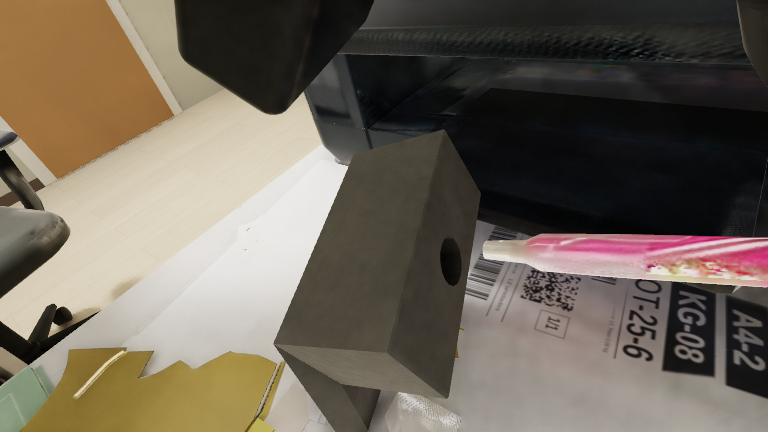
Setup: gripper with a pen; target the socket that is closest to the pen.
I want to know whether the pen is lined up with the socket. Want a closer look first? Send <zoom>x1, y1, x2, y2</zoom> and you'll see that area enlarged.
<zoom>390, 170, 610, 390</zoom>
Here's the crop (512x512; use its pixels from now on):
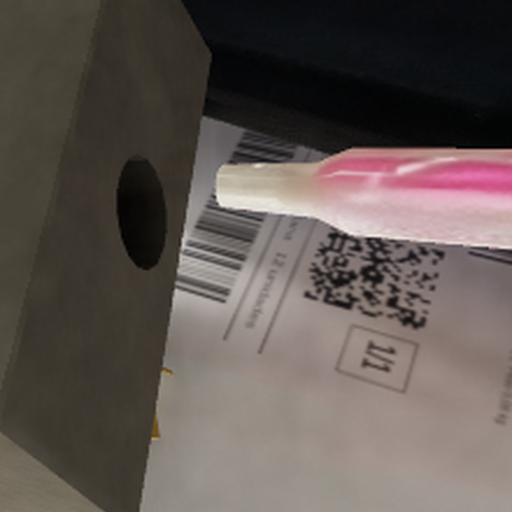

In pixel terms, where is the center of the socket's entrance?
[142, 212]

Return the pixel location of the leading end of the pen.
[223, 185]

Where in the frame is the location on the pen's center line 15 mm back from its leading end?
[349, 191]

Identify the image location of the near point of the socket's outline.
[116, 214]

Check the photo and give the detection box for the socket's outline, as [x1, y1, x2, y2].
[116, 155, 166, 269]

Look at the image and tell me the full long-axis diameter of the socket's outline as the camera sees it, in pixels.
114 px

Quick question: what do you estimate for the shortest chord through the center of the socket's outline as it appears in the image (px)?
49 px

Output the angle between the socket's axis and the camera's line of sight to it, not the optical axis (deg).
65°

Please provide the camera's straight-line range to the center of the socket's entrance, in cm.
12.6 cm

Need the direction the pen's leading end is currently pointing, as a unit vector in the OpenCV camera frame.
[-0.80, 0.01, 0.60]

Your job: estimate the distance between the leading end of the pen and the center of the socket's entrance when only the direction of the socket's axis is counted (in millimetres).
12.7 mm

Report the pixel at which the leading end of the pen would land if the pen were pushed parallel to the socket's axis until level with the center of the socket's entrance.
[130, 193]

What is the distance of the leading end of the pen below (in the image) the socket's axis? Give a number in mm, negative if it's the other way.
-2.6

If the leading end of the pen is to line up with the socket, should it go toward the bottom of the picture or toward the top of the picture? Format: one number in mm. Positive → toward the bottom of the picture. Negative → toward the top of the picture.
+2.6

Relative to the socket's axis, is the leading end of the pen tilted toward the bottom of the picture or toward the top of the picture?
Up

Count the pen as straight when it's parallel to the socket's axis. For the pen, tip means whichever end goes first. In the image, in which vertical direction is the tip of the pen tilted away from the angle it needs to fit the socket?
Up

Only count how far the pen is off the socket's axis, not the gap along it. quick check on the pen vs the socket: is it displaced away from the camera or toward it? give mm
toward the camera, 3.2 mm

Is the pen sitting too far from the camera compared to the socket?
No
